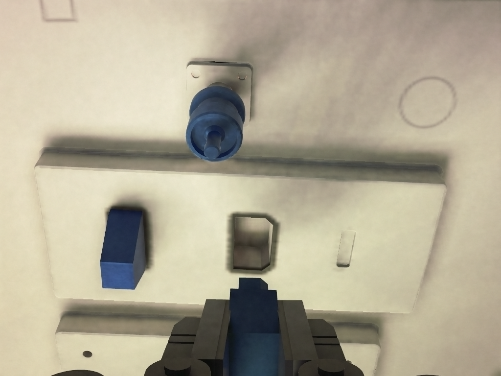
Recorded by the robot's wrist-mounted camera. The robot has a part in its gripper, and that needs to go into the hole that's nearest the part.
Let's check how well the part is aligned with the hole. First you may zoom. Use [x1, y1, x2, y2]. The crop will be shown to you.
[110, 96, 390, 376]
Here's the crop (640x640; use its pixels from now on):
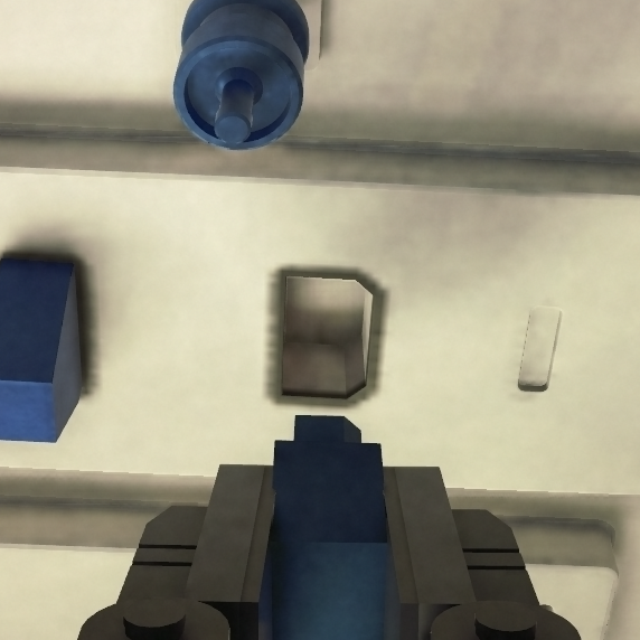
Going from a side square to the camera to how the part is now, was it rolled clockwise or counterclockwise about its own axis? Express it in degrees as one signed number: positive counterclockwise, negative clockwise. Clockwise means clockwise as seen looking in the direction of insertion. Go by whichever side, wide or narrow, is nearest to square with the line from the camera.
-1.0
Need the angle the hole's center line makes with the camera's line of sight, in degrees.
38.1 deg
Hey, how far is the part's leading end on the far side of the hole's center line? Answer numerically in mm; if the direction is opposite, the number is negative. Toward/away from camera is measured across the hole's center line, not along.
+3.5
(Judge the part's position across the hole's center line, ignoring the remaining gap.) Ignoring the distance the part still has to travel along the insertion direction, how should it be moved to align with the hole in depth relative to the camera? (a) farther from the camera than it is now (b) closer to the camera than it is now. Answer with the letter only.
b
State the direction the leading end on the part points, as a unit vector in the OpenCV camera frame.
[0.00, -0.43, 0.90]
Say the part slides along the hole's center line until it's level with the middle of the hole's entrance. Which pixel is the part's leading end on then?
[326, 360]
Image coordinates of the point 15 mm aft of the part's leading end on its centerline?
[327, 555]
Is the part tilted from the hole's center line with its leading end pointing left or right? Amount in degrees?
0.0 deg
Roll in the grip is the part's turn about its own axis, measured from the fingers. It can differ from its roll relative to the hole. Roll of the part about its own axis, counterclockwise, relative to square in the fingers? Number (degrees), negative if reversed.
-0.2
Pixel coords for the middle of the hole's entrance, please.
[326, 339]
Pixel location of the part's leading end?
[327, 473]
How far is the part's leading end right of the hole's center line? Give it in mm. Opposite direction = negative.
0.0
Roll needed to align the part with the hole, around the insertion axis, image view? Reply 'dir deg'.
cw 2.6
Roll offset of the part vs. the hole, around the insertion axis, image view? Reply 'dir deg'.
ccw 2.6
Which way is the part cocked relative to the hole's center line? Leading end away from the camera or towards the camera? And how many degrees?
away, 7.4 deg
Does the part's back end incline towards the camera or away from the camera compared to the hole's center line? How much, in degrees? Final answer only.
towards, 7.4 deg
